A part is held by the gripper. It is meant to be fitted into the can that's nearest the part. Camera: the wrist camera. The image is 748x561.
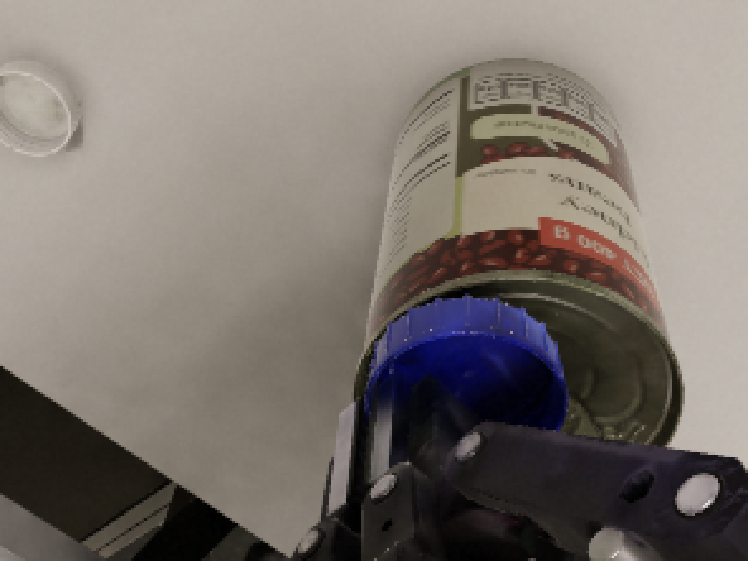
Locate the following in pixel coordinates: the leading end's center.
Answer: (465, 367)

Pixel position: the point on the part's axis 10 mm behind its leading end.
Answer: (465, 402)

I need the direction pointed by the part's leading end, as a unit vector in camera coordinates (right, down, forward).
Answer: [0.03, -0.66, 0.75]

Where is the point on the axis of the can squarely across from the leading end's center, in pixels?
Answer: (517, 445)

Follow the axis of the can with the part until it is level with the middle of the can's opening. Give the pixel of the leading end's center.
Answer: (466, 333)

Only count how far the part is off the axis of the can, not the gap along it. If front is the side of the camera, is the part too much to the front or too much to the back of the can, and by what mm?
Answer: Too much to the front, 22.7 mm.

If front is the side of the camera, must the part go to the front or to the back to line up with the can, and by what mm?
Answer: To the back, 22.7 mm.

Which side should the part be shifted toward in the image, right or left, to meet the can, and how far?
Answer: Right, 11.0 mm
